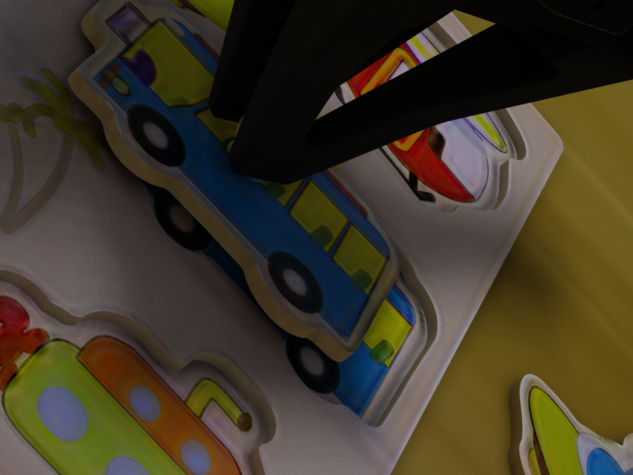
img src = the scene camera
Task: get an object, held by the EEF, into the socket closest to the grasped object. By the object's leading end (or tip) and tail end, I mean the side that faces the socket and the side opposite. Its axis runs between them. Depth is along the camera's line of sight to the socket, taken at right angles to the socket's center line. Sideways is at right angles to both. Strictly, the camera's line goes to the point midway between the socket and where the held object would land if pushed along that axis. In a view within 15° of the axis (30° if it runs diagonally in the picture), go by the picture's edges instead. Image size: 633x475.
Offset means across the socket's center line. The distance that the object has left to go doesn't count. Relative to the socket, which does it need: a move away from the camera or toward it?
away
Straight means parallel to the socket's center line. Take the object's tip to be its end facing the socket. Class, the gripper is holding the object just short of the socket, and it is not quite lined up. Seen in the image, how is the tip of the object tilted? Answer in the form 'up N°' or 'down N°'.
down 2°
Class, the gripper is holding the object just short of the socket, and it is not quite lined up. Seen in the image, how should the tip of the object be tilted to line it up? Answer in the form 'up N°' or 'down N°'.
up 2°
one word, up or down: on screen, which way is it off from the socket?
up
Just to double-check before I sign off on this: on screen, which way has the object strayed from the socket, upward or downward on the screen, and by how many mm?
Upward, 14 mm
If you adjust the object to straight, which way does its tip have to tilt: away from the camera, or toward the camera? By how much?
Away from the camera, 7 degrees
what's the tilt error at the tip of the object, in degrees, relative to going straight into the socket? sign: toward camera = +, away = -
+7°
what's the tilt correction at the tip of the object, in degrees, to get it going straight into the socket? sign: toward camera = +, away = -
-7°
